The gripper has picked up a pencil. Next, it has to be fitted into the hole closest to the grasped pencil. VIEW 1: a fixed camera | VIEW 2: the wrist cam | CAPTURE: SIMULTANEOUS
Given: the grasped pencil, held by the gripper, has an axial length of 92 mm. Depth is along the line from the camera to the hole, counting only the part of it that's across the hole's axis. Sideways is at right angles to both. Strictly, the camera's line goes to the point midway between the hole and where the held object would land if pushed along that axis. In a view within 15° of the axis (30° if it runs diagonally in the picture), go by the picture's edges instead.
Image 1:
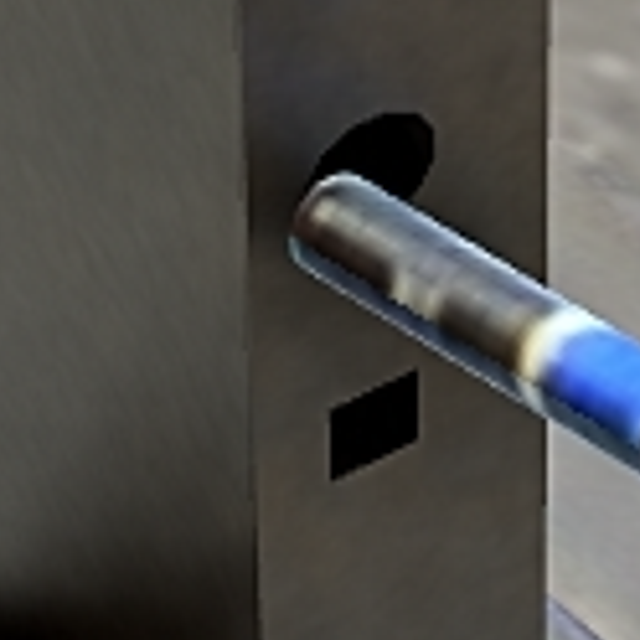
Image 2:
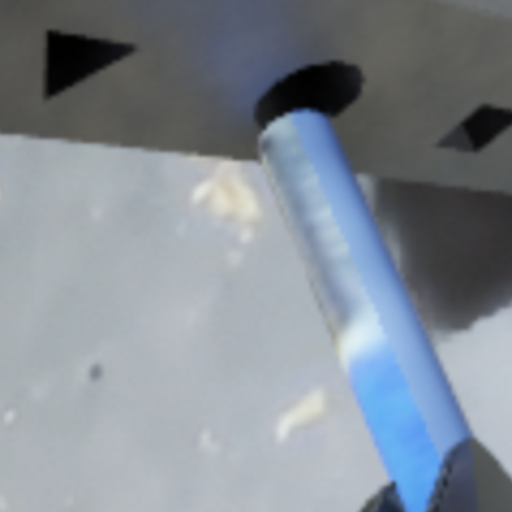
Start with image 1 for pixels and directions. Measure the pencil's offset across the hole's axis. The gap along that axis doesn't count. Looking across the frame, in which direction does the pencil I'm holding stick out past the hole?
To the left.

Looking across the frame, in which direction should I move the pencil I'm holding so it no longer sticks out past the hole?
To the right.

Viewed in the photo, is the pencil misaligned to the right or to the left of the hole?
Left

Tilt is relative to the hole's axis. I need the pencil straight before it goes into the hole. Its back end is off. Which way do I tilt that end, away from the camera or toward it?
Away from the camera.

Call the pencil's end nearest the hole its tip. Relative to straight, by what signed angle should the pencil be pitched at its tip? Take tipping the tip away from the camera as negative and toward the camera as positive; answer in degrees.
+5°

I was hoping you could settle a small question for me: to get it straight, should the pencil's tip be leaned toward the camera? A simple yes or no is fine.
Yes

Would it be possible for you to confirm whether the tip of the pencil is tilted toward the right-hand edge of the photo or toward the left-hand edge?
It is tilted toward the left-hand edge.

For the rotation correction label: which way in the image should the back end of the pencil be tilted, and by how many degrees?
Left, 13°
